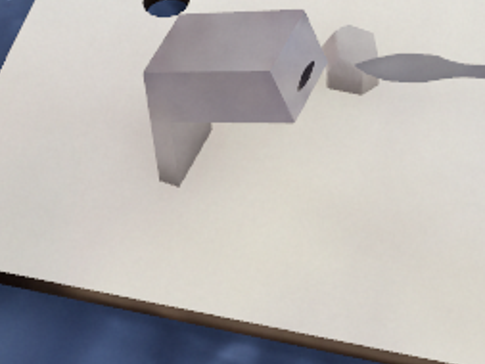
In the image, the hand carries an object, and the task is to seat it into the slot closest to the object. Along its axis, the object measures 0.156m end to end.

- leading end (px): [354, 64]
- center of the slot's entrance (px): [305, 75]
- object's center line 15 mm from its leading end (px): [432, 69]
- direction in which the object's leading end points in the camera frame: [-0.82, -0.12, 0.57]
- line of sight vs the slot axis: 59.7°
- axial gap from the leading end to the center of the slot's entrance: 9.6 mm
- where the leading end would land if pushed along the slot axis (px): [308, 65]
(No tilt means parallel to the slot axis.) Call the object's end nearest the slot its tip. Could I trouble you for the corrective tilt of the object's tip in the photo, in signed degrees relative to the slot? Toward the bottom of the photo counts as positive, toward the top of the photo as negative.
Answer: +3.8°
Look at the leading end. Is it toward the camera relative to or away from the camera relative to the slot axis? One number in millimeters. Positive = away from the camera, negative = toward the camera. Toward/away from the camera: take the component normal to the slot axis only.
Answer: 1.0
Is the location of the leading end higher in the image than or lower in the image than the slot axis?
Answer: higher
